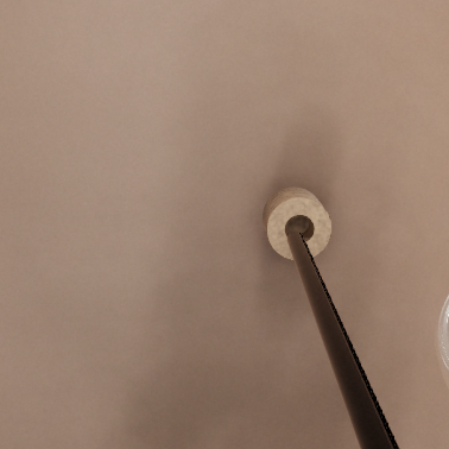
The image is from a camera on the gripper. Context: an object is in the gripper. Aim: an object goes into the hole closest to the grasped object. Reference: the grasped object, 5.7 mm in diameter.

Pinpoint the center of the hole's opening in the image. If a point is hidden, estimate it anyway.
(299, 229)
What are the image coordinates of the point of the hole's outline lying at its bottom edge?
(300, 243)
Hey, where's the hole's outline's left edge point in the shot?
(284, 230)
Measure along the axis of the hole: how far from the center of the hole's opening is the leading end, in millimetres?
Unclear from nearly end-on: roughly 9 to 40 mm. A look from the side would help.
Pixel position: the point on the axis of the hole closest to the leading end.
(306, 242)
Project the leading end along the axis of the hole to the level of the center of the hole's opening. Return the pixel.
(289, 226)
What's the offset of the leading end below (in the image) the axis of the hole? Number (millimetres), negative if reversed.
-1.3
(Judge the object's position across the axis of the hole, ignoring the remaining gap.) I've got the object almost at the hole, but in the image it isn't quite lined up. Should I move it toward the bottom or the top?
bottom
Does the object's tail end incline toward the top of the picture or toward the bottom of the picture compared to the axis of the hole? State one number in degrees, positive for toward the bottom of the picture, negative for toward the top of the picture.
1
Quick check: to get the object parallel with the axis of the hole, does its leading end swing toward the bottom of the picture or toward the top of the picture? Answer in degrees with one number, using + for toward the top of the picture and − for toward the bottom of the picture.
-1
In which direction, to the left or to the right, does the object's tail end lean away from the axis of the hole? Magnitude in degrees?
0°
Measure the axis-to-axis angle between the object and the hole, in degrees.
1
